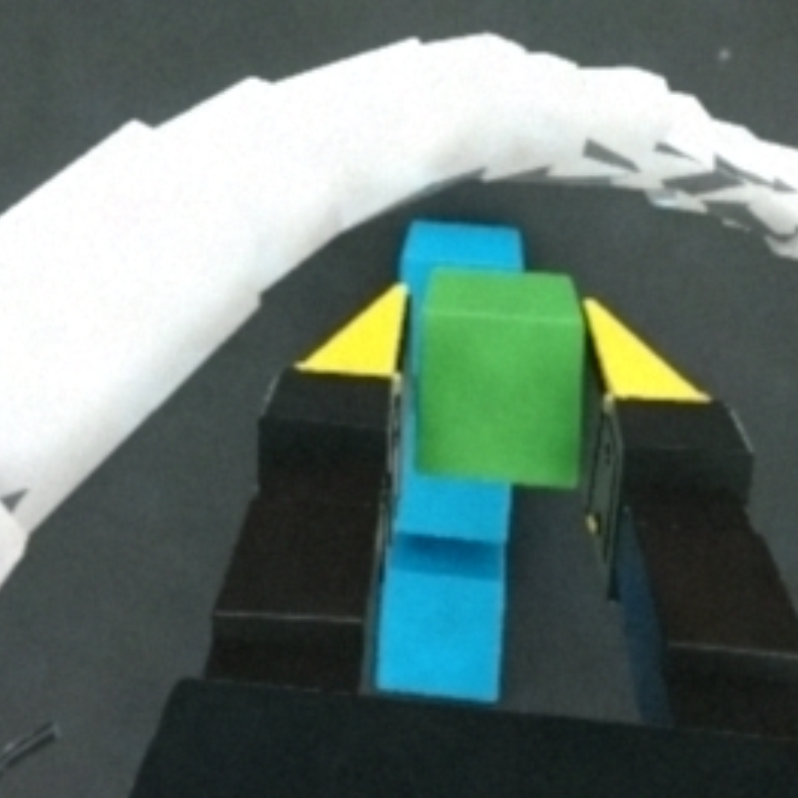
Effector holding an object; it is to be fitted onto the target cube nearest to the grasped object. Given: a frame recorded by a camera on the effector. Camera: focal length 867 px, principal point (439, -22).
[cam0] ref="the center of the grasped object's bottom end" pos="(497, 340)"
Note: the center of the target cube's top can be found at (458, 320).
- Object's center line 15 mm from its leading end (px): (498, 367)
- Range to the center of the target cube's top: 23.1 cm
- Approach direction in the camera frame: [0.06, -0.01, 1.00]
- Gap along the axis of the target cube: 0.027 m
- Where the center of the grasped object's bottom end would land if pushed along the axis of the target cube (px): (496, 294)
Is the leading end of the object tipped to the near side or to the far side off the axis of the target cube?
Far side
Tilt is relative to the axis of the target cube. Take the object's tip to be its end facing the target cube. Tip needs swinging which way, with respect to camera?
Toward the camera.
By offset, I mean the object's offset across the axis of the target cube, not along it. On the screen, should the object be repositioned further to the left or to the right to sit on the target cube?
It should be repositioned further to the left.
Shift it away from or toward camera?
Away
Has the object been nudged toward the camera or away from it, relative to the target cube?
Toward it
